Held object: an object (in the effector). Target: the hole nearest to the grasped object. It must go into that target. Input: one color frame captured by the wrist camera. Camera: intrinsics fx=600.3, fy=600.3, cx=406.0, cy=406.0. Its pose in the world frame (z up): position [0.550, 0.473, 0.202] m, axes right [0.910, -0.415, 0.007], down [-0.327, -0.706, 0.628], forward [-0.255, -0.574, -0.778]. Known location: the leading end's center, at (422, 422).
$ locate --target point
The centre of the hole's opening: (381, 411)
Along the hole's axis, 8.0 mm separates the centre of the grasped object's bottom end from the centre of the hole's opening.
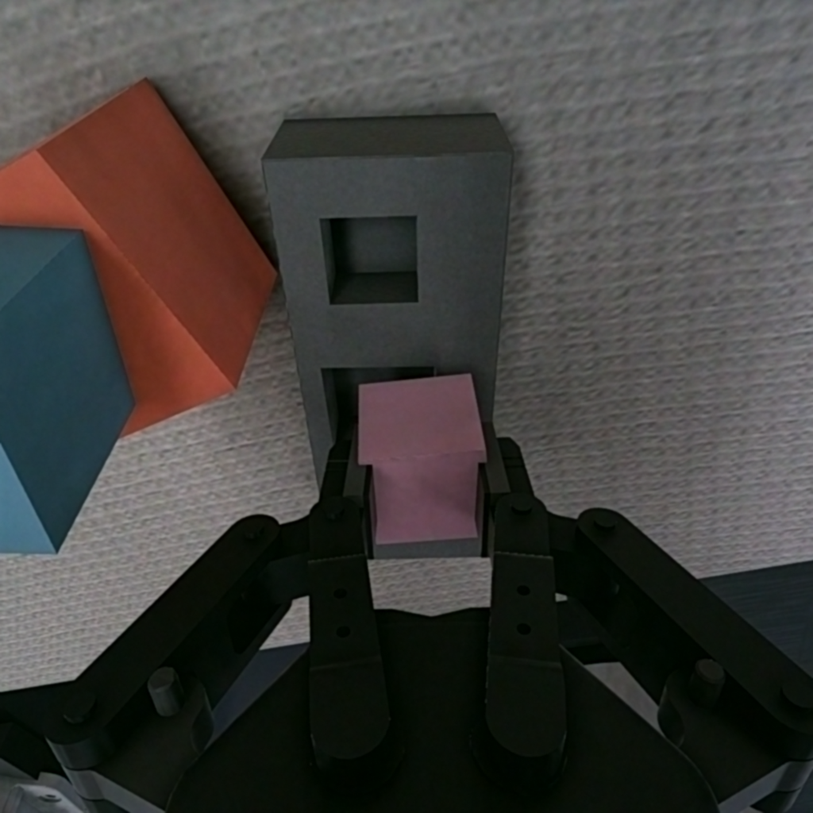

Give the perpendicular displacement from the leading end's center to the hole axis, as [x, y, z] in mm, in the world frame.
[-13.2, 3.7, 0.0]

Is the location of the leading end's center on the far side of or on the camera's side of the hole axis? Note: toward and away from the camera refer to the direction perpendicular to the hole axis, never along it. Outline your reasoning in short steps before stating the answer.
Leading end at (422, 422), hole at (381, 411)
Gap along the axis ≈ 8.0 mm
Pushed straight in, it lands at (421, 406)
Its miss has a component of 5.0 px towards the camera
Scale that way ≈ 2.29 px/mm
Offset = 5.0 / 2.29 = 2.2 mm
Final answer: Camera's side

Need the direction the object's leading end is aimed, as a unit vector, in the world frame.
[0.00, -0.02, -1.00]

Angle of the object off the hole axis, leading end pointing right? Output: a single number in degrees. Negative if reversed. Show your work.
Leading end at (422, 422)
30 mm back along its center line: (424, 488)
If it were straight, that would be at (425, 489)
The difference has a component of 0.5 px left
At about 3.48 px/mm, that's 0.5 / 3.48 = 0.1 mm
Its rear end leans asin(0.1 / 30) = 0° that way
Final answer: 0

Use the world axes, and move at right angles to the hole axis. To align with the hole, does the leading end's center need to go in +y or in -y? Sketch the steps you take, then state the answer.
Move right ≈ -13.5 mm, along [0.91, -0.42, 0.00]
Move away from the camera ≈ 2.2 mm, along [-0.42, -0.91, 0.00]
y: -13.5 × -0.42 + 2.2 × -0.91 = 3.7 mm
Final answer: +y

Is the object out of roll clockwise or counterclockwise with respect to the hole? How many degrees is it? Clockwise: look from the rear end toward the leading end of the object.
Counterclockwise, 6°

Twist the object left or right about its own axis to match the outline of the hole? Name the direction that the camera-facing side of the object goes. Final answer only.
Right
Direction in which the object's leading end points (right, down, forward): [0.00, -0.62, 0.79]
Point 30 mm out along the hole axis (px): (379, 475)
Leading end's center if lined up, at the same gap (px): (381, 427)
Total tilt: 1°
